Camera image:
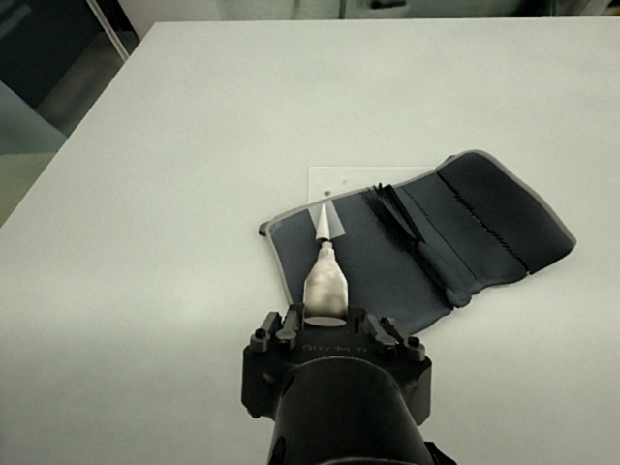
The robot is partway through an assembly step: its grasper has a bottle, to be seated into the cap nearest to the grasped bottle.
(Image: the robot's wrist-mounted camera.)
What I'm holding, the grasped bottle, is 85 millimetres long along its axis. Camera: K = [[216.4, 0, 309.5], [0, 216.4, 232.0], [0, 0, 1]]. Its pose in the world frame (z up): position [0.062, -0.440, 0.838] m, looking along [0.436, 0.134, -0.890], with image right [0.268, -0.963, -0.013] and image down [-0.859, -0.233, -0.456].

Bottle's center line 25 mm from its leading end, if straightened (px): [326, 264]
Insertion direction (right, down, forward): [0.06, -0.86, 0.50]
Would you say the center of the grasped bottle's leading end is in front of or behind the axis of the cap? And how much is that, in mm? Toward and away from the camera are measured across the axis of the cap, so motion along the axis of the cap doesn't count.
Can't tell exactly from this view: somewhere between 1 mm behind and 12 mm behind. A closer look or another angle would help.
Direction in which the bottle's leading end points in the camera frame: [0.07, -0.83, 0.56]
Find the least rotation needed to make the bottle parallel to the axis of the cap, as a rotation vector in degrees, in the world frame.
[1, -3, 1]
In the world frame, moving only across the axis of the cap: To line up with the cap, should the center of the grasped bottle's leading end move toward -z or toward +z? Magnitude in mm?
Hard to tell from this view: somewhere between 4 mm -z and 7 mm +z. A closer look or another angle would help.
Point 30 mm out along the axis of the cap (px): [321, 265]
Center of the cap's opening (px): [322, 240]
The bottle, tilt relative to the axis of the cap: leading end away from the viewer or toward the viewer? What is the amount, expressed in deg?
4° away
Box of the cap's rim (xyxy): [316, 237, 328, 243]
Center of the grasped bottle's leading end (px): [326, 244]
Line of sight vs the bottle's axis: 59°
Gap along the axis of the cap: 2 mm
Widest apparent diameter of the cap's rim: 12 px
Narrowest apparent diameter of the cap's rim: 6 px
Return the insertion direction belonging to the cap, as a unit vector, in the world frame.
[0.98, 0.21, -0.06]
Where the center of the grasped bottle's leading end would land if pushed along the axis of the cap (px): [327, 243]
